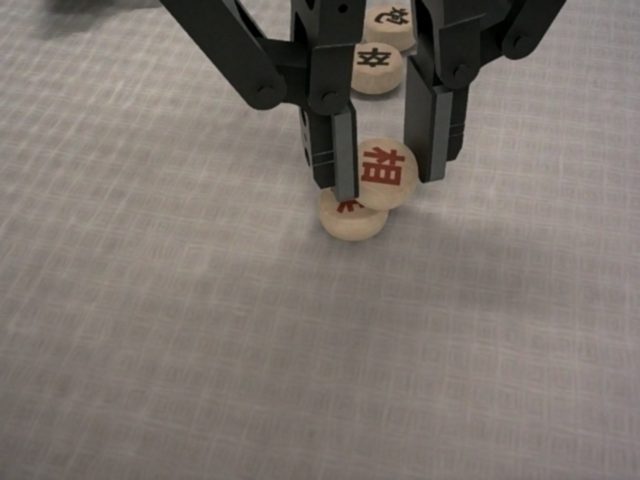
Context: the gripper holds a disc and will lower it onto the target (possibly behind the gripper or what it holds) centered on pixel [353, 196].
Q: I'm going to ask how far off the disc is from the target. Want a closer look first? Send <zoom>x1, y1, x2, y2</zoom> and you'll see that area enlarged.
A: <zoom>250, 60, 480, 290</zoom>
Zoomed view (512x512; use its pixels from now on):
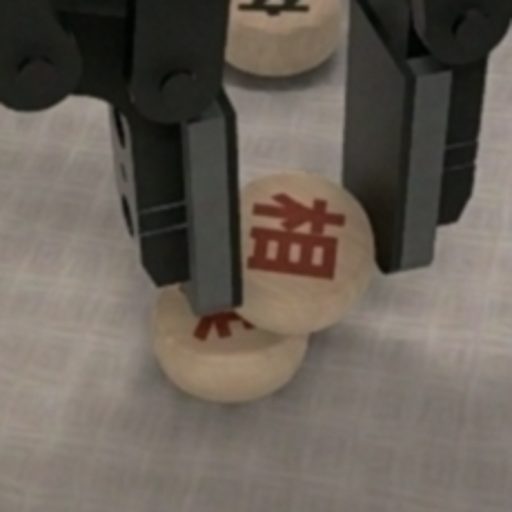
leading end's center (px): (288, 270)
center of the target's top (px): (229, 304)
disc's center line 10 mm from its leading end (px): (295, 237)
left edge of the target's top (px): (154, 305)
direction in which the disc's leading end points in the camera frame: [-0.03, 0.43, 0.90]
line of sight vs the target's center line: 45.6°
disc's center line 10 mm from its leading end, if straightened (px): (288, 221)
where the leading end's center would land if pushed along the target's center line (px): (288, 292)

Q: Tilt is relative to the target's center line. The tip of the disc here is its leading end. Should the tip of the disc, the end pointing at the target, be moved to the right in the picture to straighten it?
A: Yes

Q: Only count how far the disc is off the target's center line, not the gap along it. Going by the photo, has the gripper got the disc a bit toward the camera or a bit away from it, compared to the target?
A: A bit away from the camera, 2.4 mm.

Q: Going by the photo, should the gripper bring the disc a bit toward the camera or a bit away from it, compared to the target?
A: A bit toward the camera, 2.4 mm.

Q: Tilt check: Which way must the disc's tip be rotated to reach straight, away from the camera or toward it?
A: The tip must be rotated 17.0° toward the camera.

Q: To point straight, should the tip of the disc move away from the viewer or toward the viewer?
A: toward
